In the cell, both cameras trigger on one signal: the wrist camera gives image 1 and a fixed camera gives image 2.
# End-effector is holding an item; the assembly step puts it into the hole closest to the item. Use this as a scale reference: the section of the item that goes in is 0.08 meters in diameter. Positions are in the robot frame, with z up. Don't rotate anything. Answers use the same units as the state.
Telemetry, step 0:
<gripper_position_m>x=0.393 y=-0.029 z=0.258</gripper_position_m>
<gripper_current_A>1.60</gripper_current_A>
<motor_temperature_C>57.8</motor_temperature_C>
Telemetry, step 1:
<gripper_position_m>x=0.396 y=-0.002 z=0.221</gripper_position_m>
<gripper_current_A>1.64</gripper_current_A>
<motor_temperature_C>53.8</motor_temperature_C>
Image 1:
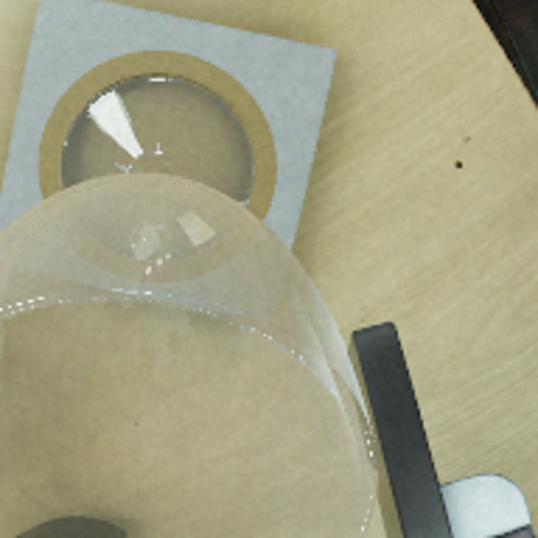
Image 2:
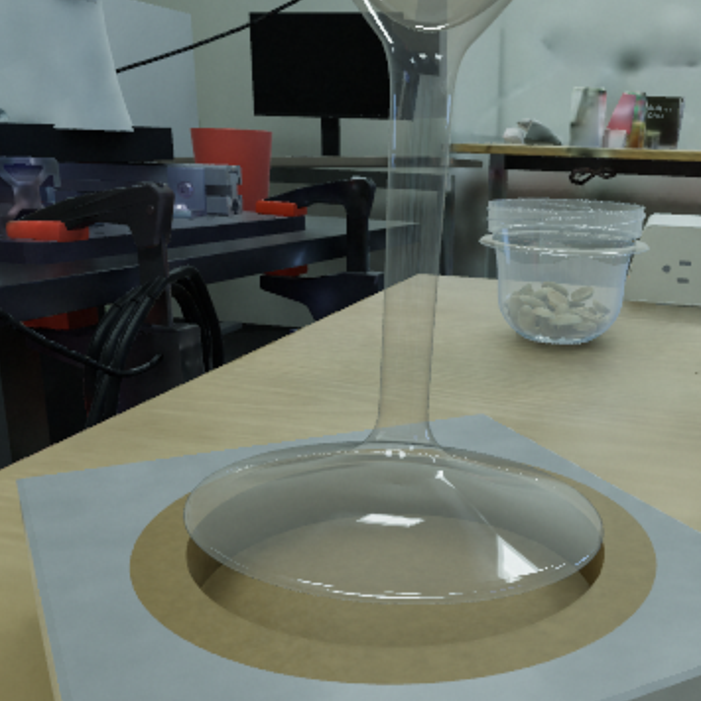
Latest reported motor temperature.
53.8 C
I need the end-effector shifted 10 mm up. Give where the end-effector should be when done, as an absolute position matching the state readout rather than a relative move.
x=0.396 y=-0.002 z=0.231
